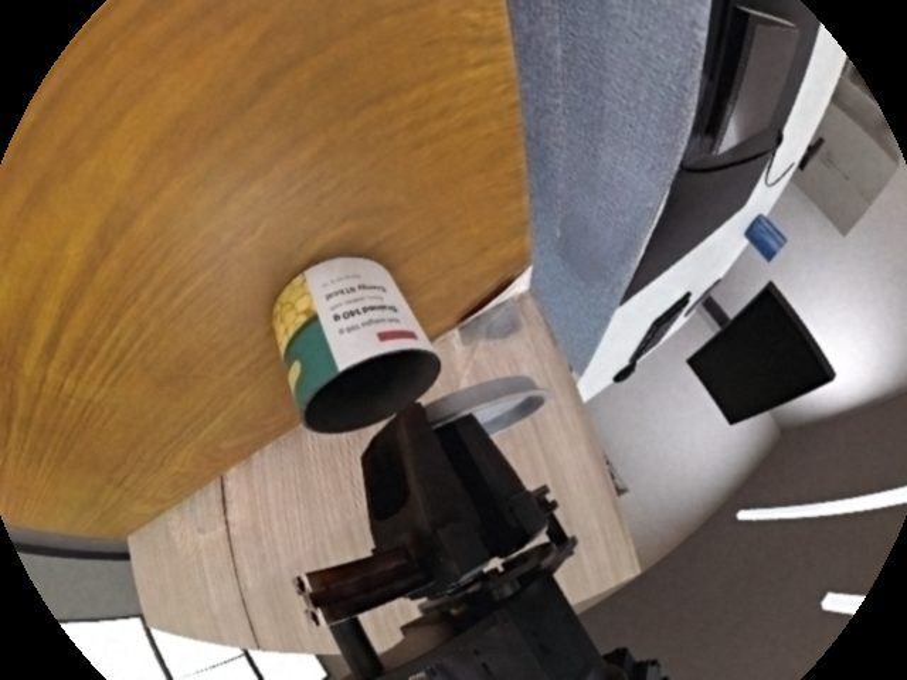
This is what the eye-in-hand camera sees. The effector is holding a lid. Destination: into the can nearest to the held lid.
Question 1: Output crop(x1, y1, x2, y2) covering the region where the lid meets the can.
crop(100, 180, 560, 640)
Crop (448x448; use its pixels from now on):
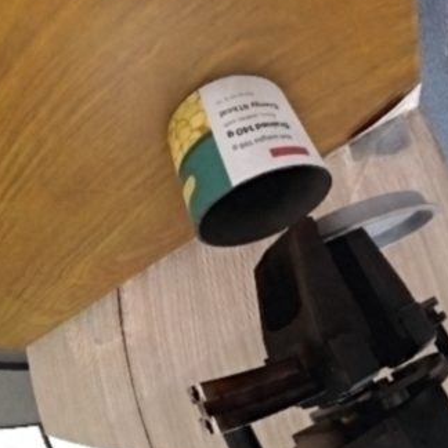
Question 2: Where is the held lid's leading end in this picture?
(355, 225)
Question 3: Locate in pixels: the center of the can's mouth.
(266, 211)
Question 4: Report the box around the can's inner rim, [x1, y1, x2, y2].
[198, 166, 329, 246]
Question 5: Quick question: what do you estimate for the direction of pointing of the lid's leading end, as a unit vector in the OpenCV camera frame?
[-0.33, -0.84, 0.43]
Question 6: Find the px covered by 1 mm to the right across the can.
2.3
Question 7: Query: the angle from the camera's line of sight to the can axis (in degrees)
66 degrees
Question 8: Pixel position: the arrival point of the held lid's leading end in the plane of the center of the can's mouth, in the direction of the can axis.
(326, 177)
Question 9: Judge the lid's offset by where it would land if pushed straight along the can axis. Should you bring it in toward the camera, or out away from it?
Out away from it
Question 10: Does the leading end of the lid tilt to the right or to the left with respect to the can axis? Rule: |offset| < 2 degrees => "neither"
Right
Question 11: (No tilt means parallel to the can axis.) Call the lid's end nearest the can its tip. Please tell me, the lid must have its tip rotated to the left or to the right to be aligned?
To the left.
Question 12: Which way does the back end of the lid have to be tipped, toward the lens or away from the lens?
Toward the lens
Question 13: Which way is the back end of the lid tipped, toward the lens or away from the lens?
Away from the lens
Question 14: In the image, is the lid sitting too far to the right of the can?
Yes
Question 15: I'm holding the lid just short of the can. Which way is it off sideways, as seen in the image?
Right.
